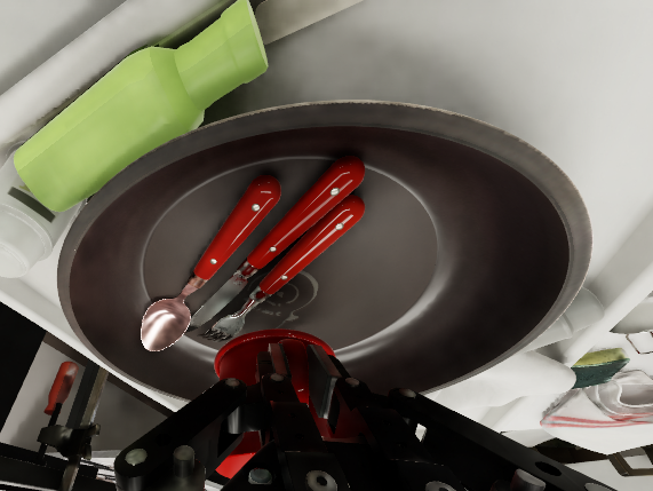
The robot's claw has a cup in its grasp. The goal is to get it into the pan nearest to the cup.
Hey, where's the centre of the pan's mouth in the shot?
[279, 348]
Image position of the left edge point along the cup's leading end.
[216, 365]
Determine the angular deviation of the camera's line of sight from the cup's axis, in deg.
58
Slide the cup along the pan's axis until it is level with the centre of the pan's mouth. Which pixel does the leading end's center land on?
[273, 357]
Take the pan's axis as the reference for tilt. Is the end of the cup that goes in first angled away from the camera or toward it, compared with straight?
away
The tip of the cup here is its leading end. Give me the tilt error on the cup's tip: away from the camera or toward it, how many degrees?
Away from the camera, 5°
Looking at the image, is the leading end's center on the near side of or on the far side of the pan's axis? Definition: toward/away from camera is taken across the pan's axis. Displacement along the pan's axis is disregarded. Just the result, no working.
far side
